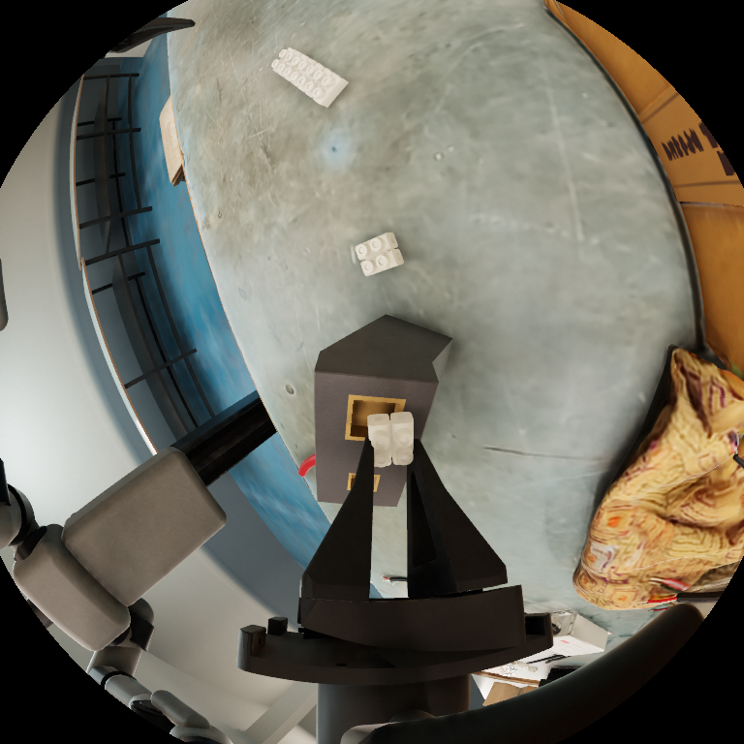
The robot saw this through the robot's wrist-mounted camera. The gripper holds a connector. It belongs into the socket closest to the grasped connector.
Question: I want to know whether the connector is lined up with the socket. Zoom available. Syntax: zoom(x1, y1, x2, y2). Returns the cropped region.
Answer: zoom(300, 360, 460, 520)
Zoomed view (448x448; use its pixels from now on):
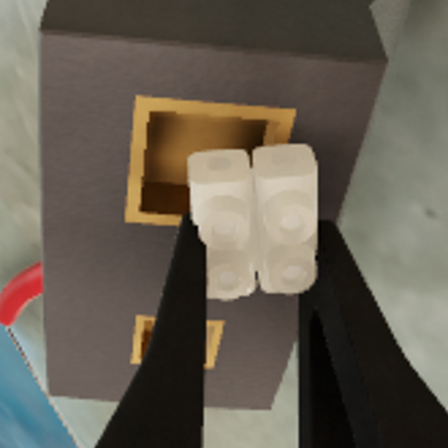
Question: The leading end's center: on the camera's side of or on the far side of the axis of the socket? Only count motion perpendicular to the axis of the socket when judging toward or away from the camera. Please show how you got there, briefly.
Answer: Leading end at (251, 205), socket at (205, 169)
Gap along the axis ≈ 4.6 mm
Pushed straight in, it lands at (250, 187)
Its miss has a component of 20.2 px away from the camera
Scale that way ≈ 4.02 px/mm
Offset = 20.2 / 4.02 = 5.0 mm
So: Far side
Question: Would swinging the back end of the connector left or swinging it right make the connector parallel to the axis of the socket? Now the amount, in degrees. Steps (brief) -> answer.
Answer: Leading end at (251, 205)
10 mm back along its center line: (256, 238)
If it were straight, that would be at (254, 247)
The difference has a component of 2.3 px right
At about 6.0 px/mm, that's 2.3 / 6.0 = 0.4 mm
Its back end leans asin(0.4 / 10) = 2° that way, so its leading end points left
So: Left, 2 degrees
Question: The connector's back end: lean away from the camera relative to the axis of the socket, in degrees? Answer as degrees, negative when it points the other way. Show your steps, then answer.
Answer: Leading end at (251, 205)
10 mm back along its center line: (256, 238)
If it were straight, that would be at (254, 247)
The difference has a component of 8.2 px towards the camera
At about 3.94 px/mm, that's 8.2 / 3.94 = 2.1 mm
Its back end leans asin(2.1 / 10) = 12° that way, so its leading end points away from the camera
So: -12
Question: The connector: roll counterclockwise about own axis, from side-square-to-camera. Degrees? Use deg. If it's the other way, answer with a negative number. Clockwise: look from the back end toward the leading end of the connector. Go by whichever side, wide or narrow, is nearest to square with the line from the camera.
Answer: -6
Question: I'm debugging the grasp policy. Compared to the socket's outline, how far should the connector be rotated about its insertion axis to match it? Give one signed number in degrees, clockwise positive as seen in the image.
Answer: 10°
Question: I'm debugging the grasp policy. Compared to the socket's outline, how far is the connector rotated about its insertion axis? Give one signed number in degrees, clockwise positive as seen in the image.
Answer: -10°
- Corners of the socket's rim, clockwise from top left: (149, 110), (279, 121), (255, 221), (139, 212)
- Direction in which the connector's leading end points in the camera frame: [-0.04, -0.36, 0.93]
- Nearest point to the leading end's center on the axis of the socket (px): (206, 187)
